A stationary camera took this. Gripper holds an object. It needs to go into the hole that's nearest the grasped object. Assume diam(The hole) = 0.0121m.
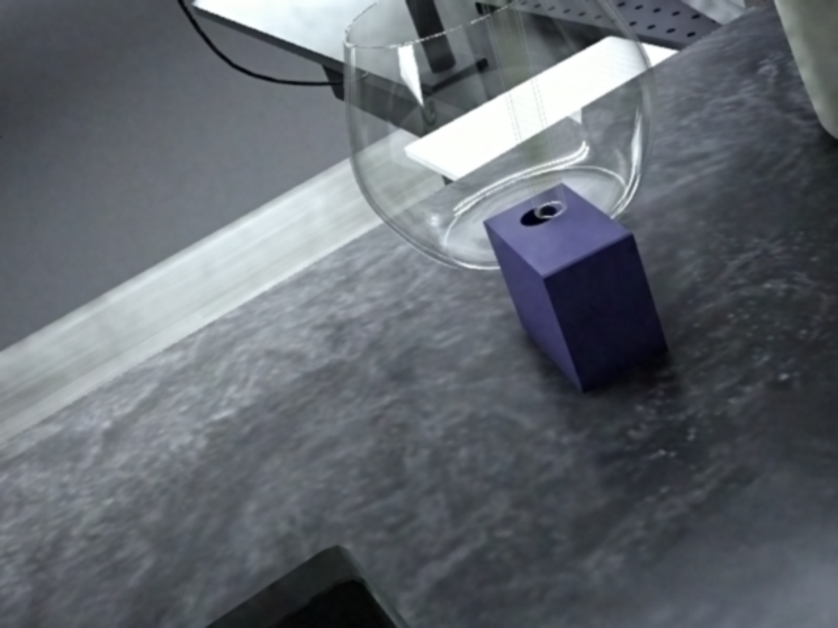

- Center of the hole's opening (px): (538, 215)
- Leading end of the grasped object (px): (550, 210)
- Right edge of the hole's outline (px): (556, 209)
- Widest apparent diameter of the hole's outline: 38 px
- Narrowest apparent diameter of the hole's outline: 17 px
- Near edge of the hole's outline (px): (540, 223)
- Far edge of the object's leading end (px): (548, 203)
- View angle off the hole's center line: 64 degrees
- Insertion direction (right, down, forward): [0.35, 0.81, 0.48]
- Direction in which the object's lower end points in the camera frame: [0.27, 0.81, 0.53]
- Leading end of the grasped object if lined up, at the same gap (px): (537, 212)
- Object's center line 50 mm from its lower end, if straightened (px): (501, 66)
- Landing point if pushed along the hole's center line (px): (552, 214)
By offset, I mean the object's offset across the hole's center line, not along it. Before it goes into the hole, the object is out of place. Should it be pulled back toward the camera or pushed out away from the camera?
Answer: Pushed out
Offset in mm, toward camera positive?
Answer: 2.2 mm
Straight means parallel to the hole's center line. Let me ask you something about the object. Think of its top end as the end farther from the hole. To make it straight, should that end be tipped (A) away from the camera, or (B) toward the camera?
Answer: A
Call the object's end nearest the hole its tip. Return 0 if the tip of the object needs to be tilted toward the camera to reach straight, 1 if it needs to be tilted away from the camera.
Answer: 0
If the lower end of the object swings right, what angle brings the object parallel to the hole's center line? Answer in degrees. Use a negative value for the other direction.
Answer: 4
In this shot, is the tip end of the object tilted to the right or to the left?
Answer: It's tilted to the left.
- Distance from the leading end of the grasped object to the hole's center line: 4.9 mm
